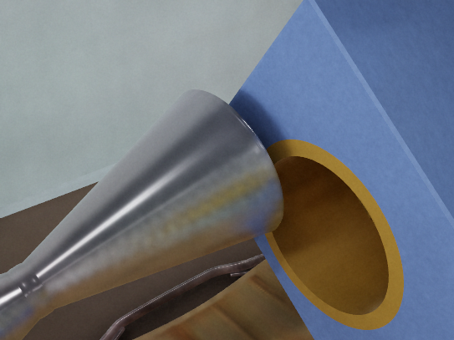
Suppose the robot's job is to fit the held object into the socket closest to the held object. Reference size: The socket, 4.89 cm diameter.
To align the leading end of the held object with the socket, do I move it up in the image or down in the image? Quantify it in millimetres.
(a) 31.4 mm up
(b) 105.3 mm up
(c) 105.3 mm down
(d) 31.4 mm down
d

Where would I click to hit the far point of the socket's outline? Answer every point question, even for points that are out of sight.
(281, 251)

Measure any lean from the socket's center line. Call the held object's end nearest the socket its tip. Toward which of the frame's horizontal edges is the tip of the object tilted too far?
Toward the top edge

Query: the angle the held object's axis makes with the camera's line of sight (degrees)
63.5

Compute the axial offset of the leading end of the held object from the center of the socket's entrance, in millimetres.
7.5

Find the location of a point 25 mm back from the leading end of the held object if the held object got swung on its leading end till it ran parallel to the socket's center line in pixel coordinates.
(153, 198)

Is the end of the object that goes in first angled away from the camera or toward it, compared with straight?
toward

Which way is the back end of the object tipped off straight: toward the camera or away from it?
The back end is tipped away from the camera.

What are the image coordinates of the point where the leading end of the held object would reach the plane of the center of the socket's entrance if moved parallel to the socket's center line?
(247, 154)

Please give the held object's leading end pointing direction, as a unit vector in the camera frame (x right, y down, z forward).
[0.72, -0.52, 0.46]

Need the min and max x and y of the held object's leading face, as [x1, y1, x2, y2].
[175, 88, 284, 232]

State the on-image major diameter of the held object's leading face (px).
165

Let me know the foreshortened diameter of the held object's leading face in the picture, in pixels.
73

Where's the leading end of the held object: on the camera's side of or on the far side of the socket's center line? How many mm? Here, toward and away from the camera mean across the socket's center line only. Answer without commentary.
13.8 mm to the far side

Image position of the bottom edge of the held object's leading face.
(272, 230)

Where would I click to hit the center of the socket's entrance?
(320, 237)

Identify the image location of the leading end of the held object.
(227, 163)

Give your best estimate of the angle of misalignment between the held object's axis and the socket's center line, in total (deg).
6.7
